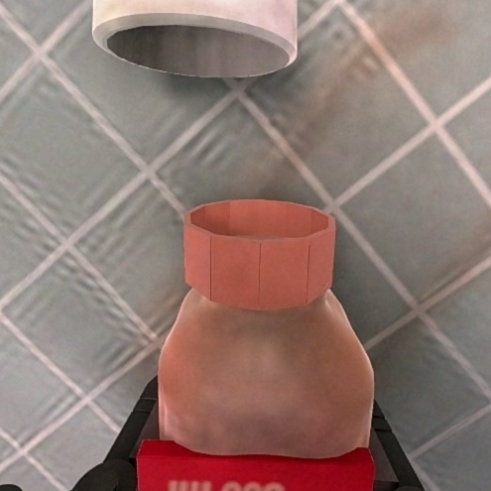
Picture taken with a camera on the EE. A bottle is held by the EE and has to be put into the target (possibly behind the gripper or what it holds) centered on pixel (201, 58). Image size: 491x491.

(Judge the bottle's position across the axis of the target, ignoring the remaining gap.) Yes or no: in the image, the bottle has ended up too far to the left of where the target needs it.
No

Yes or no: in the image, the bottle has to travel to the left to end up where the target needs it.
Yes

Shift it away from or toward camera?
Away
